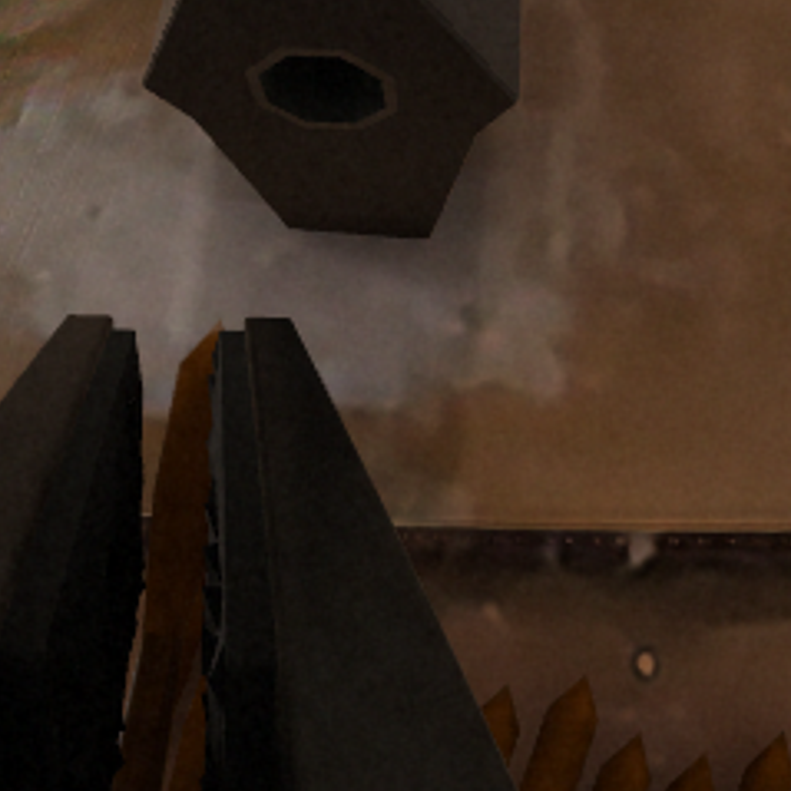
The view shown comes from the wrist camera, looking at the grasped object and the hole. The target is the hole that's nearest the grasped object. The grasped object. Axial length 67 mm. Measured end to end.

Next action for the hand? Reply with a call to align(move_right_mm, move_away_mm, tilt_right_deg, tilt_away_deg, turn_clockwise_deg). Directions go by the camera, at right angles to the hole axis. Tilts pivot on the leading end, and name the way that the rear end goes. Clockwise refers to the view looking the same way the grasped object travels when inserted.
align(5.9, -8.3, 0, -4, 0)
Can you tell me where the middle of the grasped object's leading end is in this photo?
(220, 318)
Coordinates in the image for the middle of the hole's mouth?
(322, 91)
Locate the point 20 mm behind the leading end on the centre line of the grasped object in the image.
(183, 527)
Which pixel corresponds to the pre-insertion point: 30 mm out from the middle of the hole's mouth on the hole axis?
(273, 396)
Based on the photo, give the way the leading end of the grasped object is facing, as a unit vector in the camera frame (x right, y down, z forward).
[0.17, -0.97, 0.14]
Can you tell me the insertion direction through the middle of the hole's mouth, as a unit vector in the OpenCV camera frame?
[0.18, -0.96, 0.22]
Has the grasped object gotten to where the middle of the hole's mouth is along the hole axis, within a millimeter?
no
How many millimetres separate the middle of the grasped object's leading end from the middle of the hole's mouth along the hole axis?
21.6 mm
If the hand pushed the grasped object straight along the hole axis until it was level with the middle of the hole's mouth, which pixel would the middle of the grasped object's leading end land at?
(256, 122)
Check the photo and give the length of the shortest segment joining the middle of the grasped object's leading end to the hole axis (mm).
10.1 mm
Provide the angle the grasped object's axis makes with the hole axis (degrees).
4 degrees
